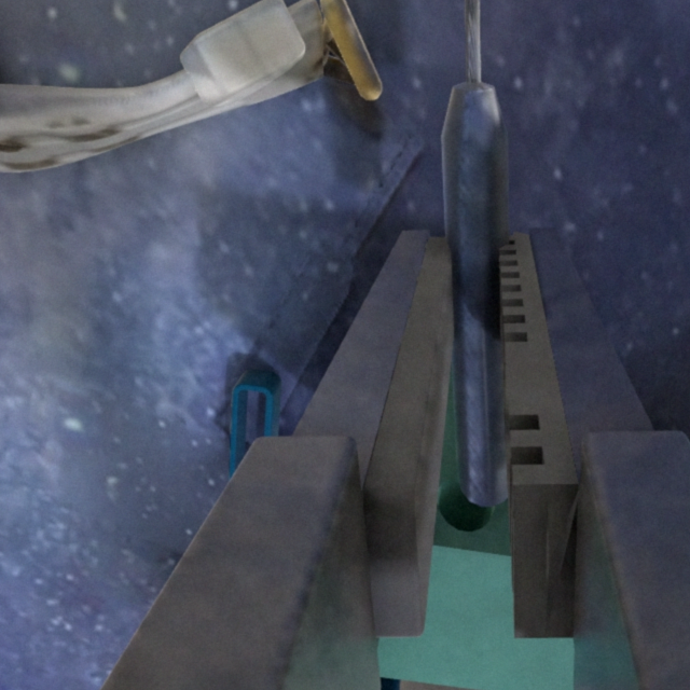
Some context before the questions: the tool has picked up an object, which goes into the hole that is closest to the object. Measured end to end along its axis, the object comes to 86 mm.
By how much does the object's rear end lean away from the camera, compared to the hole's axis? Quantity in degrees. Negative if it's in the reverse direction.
-1.6
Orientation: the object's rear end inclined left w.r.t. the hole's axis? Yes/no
yes
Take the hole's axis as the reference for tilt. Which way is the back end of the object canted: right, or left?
It's canted left.
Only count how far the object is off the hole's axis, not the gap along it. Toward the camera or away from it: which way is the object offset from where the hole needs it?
Toward
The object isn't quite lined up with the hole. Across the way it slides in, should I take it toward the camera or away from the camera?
away
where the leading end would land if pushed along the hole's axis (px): (477, 526)
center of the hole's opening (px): (465, 503)
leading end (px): (486, 482)
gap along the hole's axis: 7.8 mm
